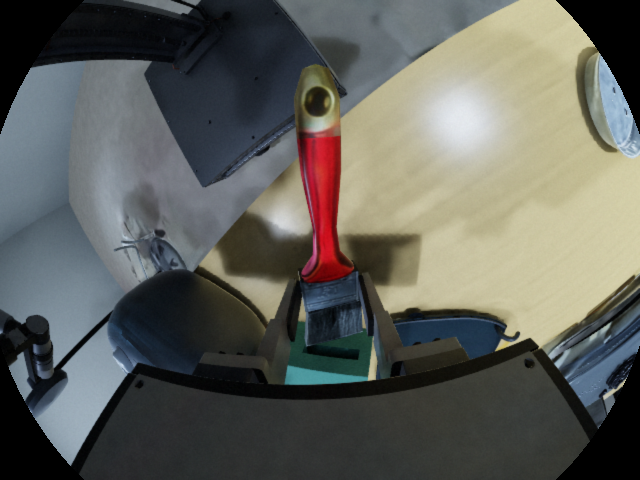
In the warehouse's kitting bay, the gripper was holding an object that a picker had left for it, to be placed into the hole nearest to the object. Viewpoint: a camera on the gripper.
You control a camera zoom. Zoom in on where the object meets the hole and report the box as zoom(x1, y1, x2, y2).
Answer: zoom(180, 160, 490, 470)
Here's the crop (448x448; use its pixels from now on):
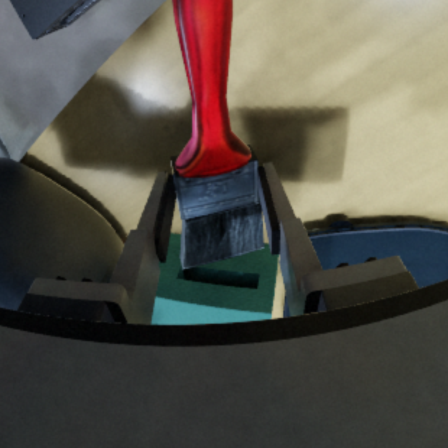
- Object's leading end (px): (222, 253)
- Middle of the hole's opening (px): (218, 277)
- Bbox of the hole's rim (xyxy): [176, 264, 259, 289]
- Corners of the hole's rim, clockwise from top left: (181, 264), (259, 274), (257, 289), (176, 278)
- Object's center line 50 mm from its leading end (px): (216, 194)
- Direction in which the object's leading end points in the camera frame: [0.09, 0.84, 0.53]
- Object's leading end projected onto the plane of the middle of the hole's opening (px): (223, 276)
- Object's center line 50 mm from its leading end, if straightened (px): (217, 187)
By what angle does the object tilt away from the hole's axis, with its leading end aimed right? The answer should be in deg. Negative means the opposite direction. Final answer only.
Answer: 1
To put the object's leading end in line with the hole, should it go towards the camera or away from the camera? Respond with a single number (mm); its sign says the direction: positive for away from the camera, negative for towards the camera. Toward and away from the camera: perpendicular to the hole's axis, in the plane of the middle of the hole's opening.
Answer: 0.1
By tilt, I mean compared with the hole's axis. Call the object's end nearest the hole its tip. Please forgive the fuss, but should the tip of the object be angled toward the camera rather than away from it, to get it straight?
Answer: Yes
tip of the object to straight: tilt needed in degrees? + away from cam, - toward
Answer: -5°
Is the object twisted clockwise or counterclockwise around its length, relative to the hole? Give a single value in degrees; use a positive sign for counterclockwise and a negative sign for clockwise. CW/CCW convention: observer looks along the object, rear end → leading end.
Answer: 27
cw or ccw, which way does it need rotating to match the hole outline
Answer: cw
